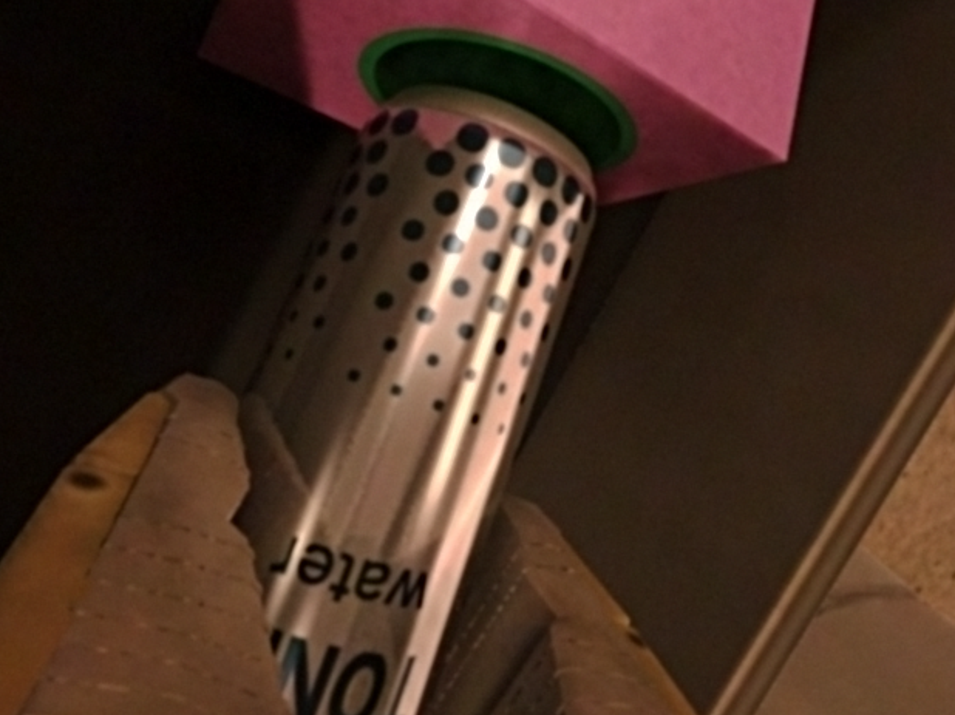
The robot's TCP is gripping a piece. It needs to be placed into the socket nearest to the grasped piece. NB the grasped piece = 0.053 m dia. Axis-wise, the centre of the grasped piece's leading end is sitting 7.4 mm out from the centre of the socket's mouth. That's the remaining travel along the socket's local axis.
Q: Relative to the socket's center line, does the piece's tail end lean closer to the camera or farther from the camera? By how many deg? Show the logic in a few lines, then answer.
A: If it were straight, the piece would be seen about 68° from end-on
It's seen about 67° from end-on
Its tail end leans 68 - 67 = 1° closer to the camera, so its leading end points farther from the camera
Answer: 1 degree closer

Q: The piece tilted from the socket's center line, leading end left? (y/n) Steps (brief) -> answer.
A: Leading end at [492, 144]
50 mm back along its center line: [409, 360]
If it were straight, that would be at [431, 367]
The difference has a component of 23.4 px left
At about 4.99 px/mm, that's 23.4 / 4.99 = 4.7 mm
Its tail end leans asin(4.7 / 50) = 5° that way, so its leading end points right
Answer: No
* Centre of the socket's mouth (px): [498, 114]
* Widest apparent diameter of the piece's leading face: 215 px
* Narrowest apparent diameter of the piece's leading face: 85 px
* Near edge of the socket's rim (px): [515, 51]
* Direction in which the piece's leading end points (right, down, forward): [0.32, -0.92, 0.24]
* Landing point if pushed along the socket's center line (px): [501, 114]
